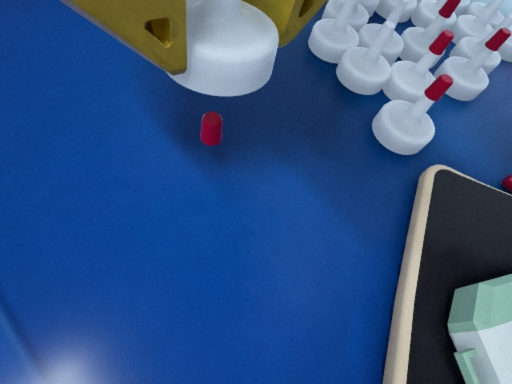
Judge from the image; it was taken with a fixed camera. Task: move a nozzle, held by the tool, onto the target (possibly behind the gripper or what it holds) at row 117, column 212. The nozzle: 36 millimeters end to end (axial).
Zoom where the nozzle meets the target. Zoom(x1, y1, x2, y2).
zoom(140, 0, 310, 170)
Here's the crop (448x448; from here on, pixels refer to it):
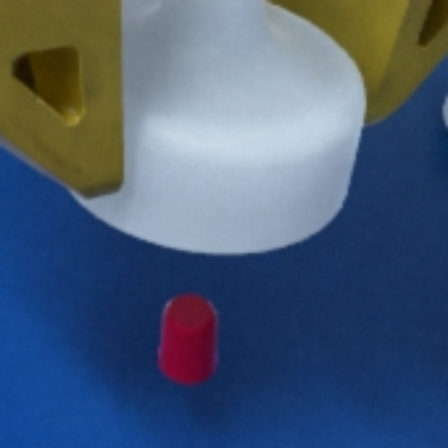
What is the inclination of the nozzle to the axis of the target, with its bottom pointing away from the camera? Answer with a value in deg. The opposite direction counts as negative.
-6
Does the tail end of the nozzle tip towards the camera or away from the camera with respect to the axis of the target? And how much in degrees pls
Away, 6°
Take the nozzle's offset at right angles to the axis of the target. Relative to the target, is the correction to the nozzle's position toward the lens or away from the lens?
Toward the lens
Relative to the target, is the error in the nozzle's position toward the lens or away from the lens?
Away from the lens
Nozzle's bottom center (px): [205, 161]
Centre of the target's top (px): [190, 310]
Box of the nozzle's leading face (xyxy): [53, 84, 346, 254]
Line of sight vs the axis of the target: 42°
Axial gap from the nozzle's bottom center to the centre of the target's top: 20.8 mm
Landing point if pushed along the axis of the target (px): [196, 294]
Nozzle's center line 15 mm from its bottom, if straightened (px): [213, 23]
